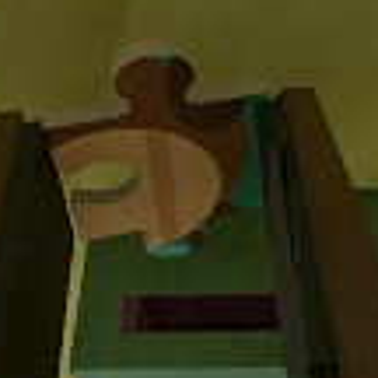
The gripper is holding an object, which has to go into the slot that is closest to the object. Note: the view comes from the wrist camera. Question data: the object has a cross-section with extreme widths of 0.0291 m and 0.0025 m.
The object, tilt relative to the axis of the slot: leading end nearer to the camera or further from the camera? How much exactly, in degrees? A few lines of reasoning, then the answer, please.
If it were straight, the object would be seen about 23° from end-on
It's seen about 27° from end-on
Its back end leans 27 - 23 = 4° further from the camera, so its leading end points nearer to the camera
Answer: 4 degrees nearer
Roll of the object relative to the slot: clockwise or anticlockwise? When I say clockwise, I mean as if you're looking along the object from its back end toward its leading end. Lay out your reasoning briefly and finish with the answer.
Across its leading end, its midline runs from (155, 252) to (198, 244)
Matched to the slot, that would run from (155, 248) to (198, 248)
So it's rolled about 12° anticlockwise
Answer: anticlockwise
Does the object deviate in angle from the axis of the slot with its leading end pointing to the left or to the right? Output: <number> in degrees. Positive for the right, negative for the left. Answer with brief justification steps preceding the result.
Leading end at (177, 248)
50 mm back along its center line: (150, 47)
If it were straight, that would be at (126, 74)
The difference has a component of 28.6 px to the right
At about 8.67 px/mm, that's 28.6 / 8.67 = 3.3 mm
Its back end leans asin(3.3 / 50) = 4° that way, so its leading end points to the left
Answer: -4
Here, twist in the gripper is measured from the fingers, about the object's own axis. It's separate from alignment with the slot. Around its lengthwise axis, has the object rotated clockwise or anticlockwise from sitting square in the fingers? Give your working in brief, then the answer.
Across its leading end, its midline runs from (155, 252) to (198, 244)
Square in the fingers, that would run from (155, 250) to (198, 246)
So it's rolled about 6° anticlockwise
Answer: anticlockwise
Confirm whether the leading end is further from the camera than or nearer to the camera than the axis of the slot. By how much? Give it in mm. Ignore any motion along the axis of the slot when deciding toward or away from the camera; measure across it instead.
6.9 mm further
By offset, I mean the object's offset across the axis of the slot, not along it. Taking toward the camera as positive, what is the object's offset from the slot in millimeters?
-6.9 mm
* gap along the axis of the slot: 17.0 mm
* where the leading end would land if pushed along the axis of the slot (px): (187, 284)
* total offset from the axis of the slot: 8.9 mm
